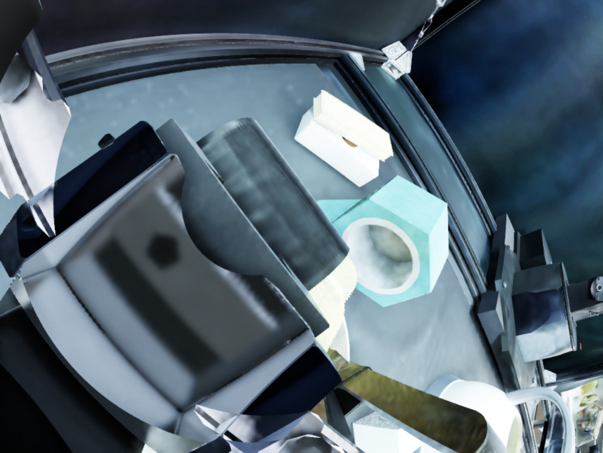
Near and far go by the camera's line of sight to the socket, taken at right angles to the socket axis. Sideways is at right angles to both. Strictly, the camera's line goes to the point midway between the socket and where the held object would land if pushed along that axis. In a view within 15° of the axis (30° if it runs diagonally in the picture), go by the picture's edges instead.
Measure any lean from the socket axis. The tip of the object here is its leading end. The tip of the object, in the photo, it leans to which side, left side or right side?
left
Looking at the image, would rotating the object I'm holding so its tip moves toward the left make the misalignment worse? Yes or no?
Yes
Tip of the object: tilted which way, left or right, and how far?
4° to the left
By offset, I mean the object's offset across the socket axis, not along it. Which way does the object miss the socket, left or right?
left
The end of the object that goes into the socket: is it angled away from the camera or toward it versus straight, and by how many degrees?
Away from the camera, 3°
